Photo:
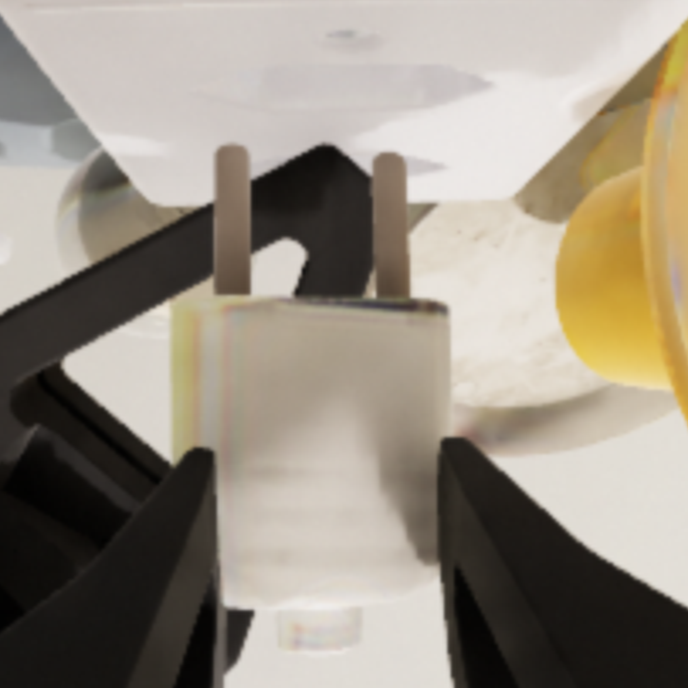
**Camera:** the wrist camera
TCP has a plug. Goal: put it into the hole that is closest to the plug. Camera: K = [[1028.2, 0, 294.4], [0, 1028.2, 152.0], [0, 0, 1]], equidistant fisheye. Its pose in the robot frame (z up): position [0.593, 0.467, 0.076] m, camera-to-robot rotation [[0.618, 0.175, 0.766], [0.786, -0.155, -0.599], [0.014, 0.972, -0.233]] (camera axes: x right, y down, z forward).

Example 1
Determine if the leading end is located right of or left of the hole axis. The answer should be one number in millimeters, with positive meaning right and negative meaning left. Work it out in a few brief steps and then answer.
Leading end at (311, 148), hole at (346, 89)
Gap along the axis ≈ 8.4 mm
Pushed straight in, it lands at (310, 83)
Its miss has a component of 36.1 px left
Scale that way ≈ 7.97 px/mm
Offset = 36.1 / 7.97 = 4.5 mm
Answer: -4.5

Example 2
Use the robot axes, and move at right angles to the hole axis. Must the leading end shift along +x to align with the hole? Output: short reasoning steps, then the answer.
Move right ≈ 4.5 mm, along [0.59, 0.81, 0.00]
Move farther from the camera ≈ 3.2 mm, along [0.81, -0.59, 0.00]
x: 4.5 × 0.59 + 3.2 × 0.81 = 5.2 mm
Answer: Yes

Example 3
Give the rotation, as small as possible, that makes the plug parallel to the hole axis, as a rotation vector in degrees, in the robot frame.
[0, 0, 0]

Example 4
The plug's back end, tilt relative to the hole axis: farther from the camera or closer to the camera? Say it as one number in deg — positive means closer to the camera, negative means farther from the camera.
0

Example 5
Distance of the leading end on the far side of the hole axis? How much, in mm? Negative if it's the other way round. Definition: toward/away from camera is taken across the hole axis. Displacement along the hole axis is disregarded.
-3.2

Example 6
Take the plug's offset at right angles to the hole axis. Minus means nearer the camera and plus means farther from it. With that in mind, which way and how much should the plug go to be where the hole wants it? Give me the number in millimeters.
+3.2 mm

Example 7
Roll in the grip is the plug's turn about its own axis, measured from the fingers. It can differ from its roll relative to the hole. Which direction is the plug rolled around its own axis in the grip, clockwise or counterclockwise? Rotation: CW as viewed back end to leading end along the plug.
Clockwise

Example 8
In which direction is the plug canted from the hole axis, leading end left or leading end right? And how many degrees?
0°

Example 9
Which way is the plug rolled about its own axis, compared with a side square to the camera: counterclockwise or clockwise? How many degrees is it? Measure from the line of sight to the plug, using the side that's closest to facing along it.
Clockwise, 16°

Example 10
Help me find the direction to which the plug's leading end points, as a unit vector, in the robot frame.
[0.01, -0.01, -1.00]
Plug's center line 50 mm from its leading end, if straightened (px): (318, 564)
